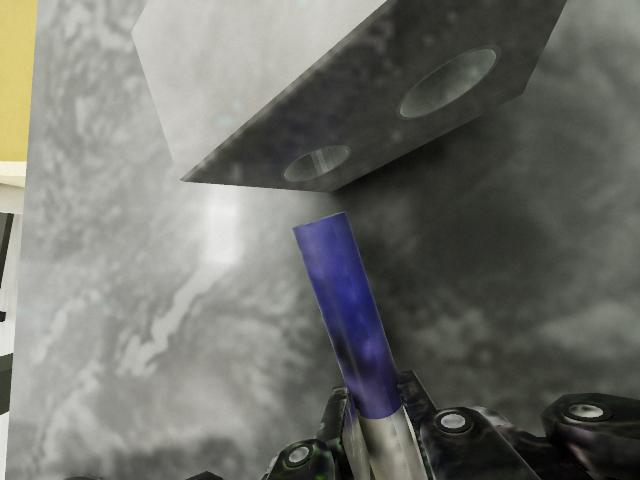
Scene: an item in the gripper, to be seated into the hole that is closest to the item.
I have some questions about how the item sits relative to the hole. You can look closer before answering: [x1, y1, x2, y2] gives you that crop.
[120, 100, 480, 460]
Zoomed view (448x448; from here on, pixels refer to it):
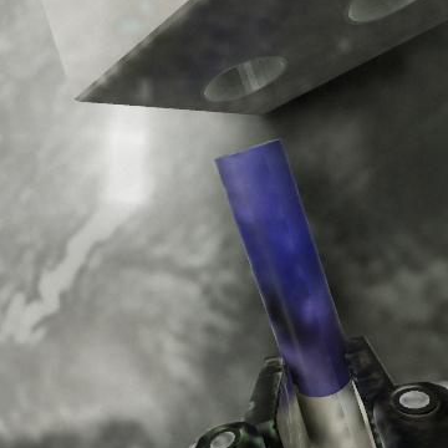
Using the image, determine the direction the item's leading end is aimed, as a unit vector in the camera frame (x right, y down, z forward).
[-0.33, -0.94, -0.08]
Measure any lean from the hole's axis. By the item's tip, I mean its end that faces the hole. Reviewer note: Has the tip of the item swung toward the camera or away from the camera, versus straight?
The tip has swung 8° toward the camera.
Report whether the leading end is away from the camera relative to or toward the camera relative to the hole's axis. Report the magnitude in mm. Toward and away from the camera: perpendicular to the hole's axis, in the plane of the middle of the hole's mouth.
away, 0.9 mm
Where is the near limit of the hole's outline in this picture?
(240, 65)
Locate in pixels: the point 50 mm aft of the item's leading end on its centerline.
(310, 326)
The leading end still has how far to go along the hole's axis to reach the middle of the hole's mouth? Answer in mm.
15.6 mm
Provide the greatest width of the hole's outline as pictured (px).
85 px
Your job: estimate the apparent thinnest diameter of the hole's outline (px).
29 px
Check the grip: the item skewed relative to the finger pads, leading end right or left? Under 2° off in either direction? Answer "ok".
left
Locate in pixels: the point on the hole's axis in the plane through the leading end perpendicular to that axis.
(265, 139)
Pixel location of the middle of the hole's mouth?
(244, 81)
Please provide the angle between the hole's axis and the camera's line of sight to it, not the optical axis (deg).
71°
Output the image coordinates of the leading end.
(246, 146)
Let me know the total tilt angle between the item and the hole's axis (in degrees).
8°
